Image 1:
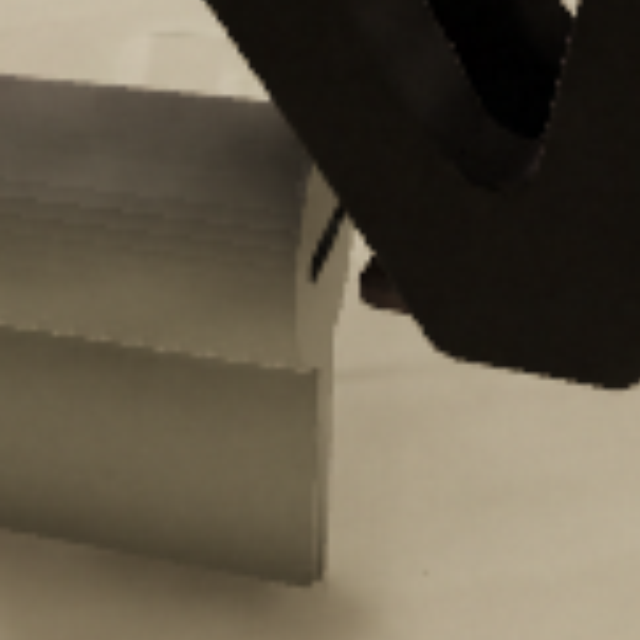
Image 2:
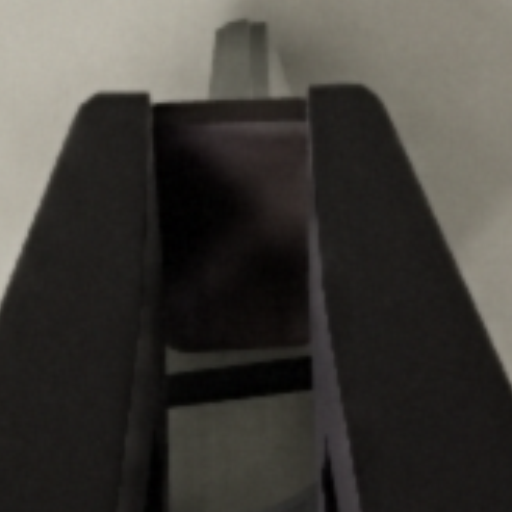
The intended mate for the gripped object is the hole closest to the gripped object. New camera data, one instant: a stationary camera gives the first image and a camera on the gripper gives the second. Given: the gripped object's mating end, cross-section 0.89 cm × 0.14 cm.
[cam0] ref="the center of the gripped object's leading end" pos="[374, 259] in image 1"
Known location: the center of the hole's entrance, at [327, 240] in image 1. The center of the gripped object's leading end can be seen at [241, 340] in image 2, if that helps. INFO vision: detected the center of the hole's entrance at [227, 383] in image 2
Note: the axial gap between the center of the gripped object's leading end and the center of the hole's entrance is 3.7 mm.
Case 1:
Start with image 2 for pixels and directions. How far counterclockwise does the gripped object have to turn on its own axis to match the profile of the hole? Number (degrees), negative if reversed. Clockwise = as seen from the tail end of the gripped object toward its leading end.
-1
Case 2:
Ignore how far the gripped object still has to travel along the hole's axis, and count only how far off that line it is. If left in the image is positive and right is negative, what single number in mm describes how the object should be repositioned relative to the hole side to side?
+1.6 mm
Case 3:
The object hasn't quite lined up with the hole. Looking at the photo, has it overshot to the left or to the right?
It has overshot to the right.
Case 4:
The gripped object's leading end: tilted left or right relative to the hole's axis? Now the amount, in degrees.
9° left
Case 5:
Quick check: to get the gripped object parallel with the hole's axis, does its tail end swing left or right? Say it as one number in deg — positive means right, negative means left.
-9
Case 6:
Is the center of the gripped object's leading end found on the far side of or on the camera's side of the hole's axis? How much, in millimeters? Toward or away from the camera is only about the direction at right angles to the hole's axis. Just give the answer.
0.7 mm to the camera's side
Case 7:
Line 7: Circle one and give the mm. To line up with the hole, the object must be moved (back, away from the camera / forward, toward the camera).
Back, away from the camera, 0.7 mm
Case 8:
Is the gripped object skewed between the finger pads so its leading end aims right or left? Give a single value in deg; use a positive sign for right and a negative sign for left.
1
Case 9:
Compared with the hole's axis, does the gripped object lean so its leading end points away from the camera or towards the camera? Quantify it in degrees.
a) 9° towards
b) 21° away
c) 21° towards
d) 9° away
d
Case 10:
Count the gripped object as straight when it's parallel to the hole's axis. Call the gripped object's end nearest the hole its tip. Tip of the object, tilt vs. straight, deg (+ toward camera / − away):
-9°
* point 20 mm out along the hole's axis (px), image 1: [619, 279]
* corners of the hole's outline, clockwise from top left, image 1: [344, 188], [344, 218], [309, 295], [309, 264]
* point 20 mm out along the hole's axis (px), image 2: [127, 143]
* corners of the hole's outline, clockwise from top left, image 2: [143, 377], [314, 355], [314, 389], [141, 411]
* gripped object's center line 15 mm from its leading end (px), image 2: [228, 175]
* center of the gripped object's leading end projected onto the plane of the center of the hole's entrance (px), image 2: [257, 381]
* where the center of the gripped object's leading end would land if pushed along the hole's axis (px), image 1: [321, 252]
